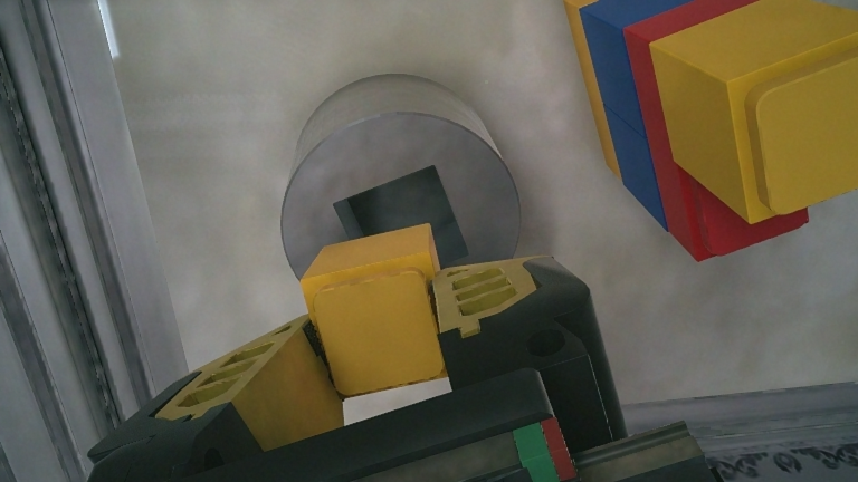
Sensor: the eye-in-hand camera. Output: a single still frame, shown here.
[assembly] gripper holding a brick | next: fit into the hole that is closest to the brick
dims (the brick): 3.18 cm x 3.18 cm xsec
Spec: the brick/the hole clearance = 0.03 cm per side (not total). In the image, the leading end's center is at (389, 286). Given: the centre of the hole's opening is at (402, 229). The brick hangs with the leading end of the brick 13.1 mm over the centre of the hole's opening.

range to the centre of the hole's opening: 21.1 cm
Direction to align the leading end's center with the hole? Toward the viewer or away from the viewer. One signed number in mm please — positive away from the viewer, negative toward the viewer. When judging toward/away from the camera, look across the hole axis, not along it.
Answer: -11.5
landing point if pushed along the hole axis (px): (387, 265)
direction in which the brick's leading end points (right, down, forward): [0.00, -0.20, 0.98]
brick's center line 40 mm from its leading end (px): (379, 330)
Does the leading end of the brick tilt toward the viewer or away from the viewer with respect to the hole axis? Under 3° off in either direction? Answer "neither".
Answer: away
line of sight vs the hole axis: 26°
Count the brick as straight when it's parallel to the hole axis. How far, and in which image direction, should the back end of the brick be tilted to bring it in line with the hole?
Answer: 4° to the right
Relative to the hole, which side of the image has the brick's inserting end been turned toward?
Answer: Right
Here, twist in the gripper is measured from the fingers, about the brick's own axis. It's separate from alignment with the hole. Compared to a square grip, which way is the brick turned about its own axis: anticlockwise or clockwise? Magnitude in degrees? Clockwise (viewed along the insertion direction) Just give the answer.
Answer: clockwise, 7°
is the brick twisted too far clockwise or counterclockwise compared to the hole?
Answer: clockwise
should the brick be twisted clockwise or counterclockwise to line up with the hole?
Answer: counterclockwise
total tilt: 16°
